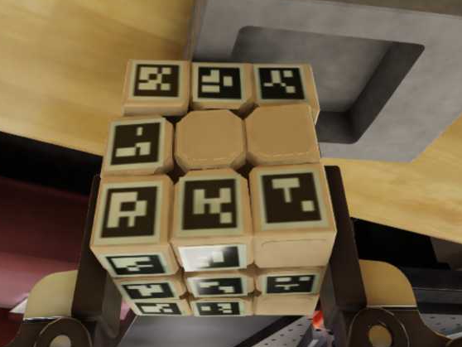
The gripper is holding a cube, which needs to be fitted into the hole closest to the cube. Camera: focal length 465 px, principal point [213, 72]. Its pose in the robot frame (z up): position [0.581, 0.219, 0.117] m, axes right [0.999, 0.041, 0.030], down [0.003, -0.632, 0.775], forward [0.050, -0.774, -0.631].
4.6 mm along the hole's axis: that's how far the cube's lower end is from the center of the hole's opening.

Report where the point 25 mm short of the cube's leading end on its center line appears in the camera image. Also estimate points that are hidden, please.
[219, 180]
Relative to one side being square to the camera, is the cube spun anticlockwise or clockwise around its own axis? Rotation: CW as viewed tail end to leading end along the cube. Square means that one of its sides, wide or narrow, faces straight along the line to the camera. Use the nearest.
clockwise
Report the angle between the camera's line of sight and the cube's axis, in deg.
52.2°
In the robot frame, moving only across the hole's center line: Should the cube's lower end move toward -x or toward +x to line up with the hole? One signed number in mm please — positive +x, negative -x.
+31
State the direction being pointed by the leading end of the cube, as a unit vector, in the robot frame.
[0.02, -0.07, -1.00]
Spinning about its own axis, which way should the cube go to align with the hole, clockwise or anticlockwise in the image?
It should go clockwise.
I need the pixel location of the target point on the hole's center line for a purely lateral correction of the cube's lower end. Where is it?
[309, 105]
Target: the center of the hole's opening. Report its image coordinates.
[307, 94]
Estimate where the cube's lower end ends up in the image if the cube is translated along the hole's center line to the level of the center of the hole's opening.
[217, 105]
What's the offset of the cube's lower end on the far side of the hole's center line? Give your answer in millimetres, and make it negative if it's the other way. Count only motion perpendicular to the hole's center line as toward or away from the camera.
0
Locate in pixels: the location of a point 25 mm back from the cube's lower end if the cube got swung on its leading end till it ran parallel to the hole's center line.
[220, 183]
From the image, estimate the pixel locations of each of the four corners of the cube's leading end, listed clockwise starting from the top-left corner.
[127, 55], [316, 60], [285, 161], [139, 159]
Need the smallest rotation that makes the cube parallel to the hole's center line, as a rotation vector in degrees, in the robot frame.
[4, 1, 0]
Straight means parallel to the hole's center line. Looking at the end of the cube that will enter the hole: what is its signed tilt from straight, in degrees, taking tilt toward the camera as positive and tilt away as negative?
-4.1°
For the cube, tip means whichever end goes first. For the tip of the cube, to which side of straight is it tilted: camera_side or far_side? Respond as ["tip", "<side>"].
["tip", "far_side"]
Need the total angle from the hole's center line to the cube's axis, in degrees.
4.1°
